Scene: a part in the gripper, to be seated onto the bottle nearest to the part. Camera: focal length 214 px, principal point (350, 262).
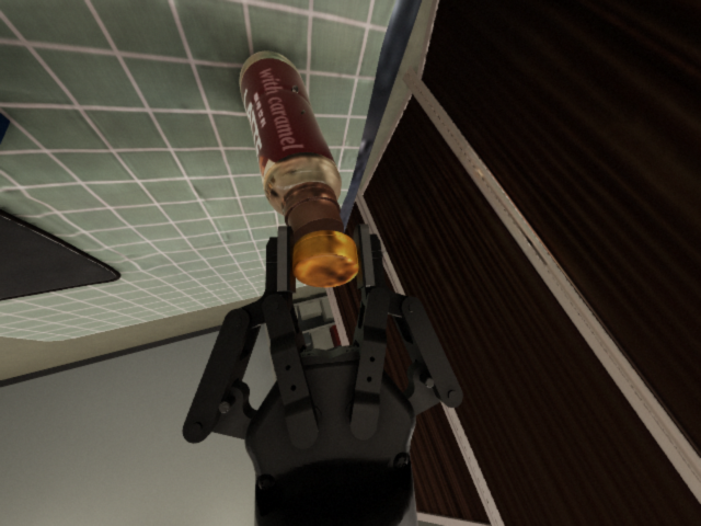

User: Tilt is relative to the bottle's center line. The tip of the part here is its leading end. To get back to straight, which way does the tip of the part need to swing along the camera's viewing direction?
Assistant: Toward the camera
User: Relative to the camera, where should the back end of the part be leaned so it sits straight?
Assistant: Away from the camera
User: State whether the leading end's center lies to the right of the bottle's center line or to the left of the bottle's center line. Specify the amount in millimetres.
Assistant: right, 0.7 mm
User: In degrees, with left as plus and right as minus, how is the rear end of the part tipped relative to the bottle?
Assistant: +11.2°
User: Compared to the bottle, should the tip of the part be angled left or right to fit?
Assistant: Left.
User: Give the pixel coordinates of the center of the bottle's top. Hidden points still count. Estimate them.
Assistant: (319, 235)
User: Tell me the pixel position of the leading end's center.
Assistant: (325, 251)
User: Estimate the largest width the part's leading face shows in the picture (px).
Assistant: 63 px
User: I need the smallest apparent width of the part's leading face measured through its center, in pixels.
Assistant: 38 px
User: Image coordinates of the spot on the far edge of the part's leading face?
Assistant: (329, 267)
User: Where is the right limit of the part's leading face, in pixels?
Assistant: (356, 247)
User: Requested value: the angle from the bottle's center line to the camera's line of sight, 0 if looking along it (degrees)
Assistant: 59.0 degrees
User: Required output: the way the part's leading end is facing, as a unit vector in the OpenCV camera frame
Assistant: [-0.11, -0.83, 0.55]
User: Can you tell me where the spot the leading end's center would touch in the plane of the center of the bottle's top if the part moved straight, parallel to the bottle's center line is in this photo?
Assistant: (320, 234)
